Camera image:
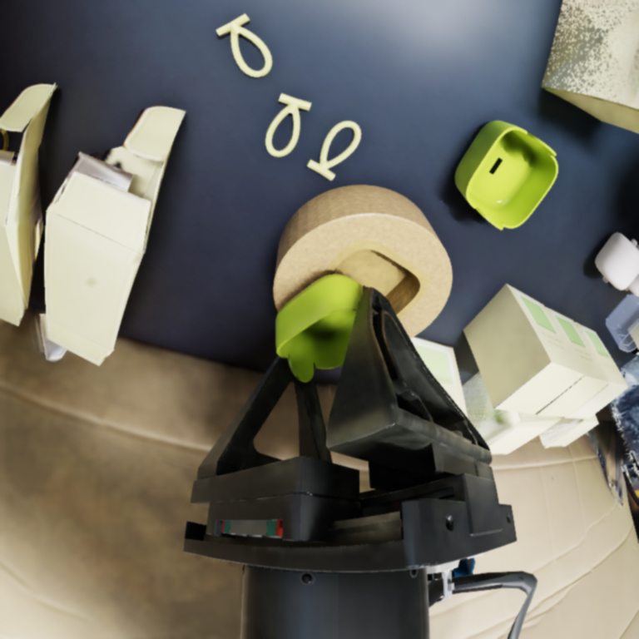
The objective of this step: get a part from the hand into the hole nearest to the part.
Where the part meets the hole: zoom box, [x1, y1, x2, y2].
[130, 130, 460, 460]
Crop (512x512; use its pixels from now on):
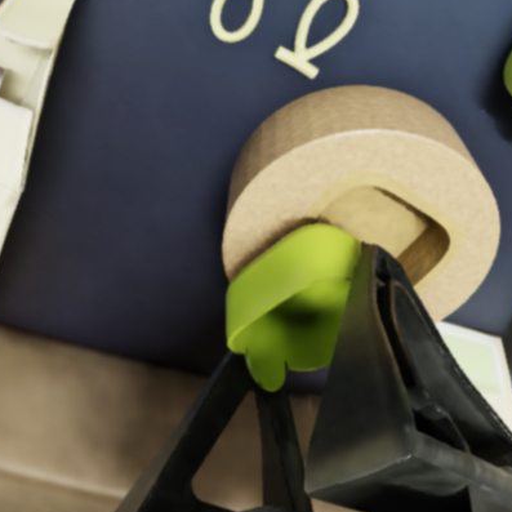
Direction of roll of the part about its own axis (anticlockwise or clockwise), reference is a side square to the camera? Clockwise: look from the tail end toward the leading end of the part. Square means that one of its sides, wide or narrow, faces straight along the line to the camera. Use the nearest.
Anticlockwise
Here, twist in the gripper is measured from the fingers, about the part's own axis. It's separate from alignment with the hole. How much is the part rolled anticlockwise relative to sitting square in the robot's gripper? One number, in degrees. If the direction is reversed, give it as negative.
-2
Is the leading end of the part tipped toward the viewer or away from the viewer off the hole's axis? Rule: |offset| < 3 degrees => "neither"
Toward
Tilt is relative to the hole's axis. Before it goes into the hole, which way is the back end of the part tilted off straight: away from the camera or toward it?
The back end is tilted 12° away from the camera.
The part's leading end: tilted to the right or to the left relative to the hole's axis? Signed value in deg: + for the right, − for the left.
-5
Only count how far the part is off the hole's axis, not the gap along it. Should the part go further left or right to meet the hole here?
right
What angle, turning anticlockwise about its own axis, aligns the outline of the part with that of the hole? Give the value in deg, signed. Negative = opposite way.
11
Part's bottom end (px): (306, 271)
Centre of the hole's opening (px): (365, 258)
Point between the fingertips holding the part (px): (314, 304)
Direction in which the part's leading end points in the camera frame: [-0.15, -0.82, 0.55]
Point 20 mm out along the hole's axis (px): (374, 304)
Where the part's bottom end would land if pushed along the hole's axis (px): (305, 262)
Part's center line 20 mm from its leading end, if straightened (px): (309, 319)
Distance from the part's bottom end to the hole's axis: 19 mm
